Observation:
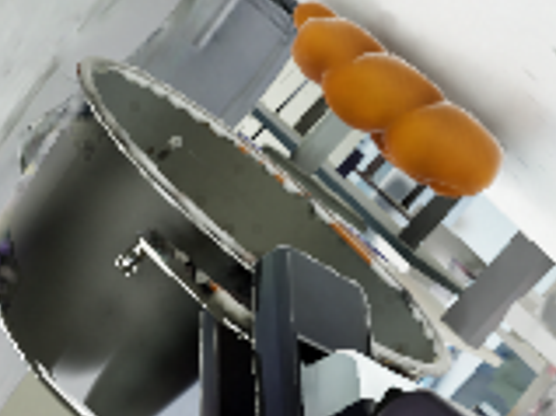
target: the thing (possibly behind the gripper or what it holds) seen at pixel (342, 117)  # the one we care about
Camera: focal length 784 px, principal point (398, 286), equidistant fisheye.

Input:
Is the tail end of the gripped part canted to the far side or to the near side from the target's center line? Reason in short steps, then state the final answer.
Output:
If it were straight, the gripped part would be seen about 97° from end-on
It's seen about 100° from end-on
Its tail end leans 100 - 97 = 3° to the far side, so its leading end points to the near side
Final answer: Far side

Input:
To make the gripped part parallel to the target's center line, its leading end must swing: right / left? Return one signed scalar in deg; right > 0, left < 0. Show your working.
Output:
Leading end at (275, 203)
50 mm back along its center line: (167, 334)
If it were straight, that would be at (163, 335)
The difference has a component of 2.1 px right
At about 3.45 px/mm, that's 2.1 / 3.45 = 0.6 mm
Its tail end leans asin(0.6 / 50) = 1° that way, so its leading end points left
Final answer: +1

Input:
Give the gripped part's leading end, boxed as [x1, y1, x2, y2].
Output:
[81, 53, 452, 372]

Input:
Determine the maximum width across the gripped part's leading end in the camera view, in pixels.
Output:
482 px

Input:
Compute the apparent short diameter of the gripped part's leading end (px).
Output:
90 px

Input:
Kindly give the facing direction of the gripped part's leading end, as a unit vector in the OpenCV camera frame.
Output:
[0.66, -0.73, -0.15]

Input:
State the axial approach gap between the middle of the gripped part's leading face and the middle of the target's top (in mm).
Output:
29.8 mm

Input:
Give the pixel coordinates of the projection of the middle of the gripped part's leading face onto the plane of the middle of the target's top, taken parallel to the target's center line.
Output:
(346, 121)
